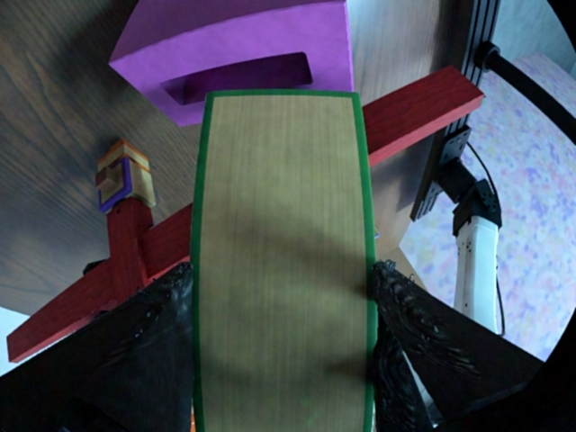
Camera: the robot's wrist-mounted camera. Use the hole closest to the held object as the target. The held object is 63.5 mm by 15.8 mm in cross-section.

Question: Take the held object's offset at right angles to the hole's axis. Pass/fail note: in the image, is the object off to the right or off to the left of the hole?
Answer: Off to the right
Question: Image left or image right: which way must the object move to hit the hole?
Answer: Image left
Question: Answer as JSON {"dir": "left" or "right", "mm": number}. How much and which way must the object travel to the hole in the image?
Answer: {"dir": "left", "mm": 23}
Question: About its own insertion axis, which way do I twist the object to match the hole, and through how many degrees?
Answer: Counterclockwise, through 14 degrees.
